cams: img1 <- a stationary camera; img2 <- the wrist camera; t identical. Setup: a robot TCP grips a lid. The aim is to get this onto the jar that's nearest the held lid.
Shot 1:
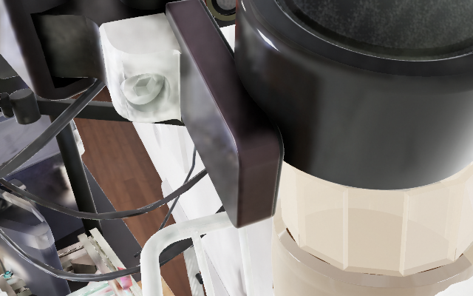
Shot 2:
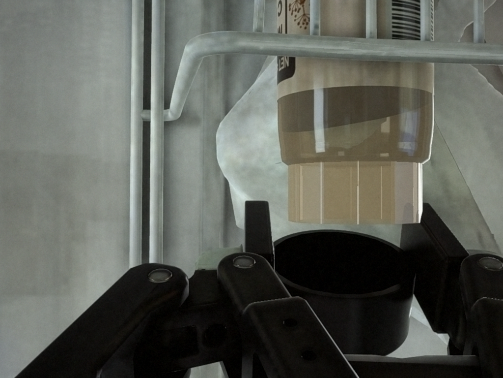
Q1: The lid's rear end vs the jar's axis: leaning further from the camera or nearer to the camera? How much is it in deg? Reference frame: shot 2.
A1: Further, 20°
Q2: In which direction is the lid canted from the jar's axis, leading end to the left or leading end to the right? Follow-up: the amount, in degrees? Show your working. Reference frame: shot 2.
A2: Leading end at (338, 259)
20 mm back along its center line: (333, 319)
If it were straight, that would be at (337, 328)
The difference has a component of 4.0 px to the left
At about 3.41 px/mm, that's 4.0 / 3.41 = 1.2 mm
Its rear end leans asin(1.2 / 20) = 3° that way, so its leading end points to the right
Final answer: Right, 3°
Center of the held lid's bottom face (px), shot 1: (359, 90)
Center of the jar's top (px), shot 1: (378, 137)
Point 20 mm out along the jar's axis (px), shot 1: (381, 33)
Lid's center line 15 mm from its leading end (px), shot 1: (379, 16)
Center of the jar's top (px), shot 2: (354, 221)
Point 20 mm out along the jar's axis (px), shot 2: (353, 291)
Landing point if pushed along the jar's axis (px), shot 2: (338, 221)
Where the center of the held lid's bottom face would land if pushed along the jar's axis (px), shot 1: (358, 144)
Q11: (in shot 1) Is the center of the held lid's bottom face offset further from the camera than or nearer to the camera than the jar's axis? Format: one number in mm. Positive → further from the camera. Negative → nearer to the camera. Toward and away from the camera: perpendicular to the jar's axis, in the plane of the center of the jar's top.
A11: -2.9
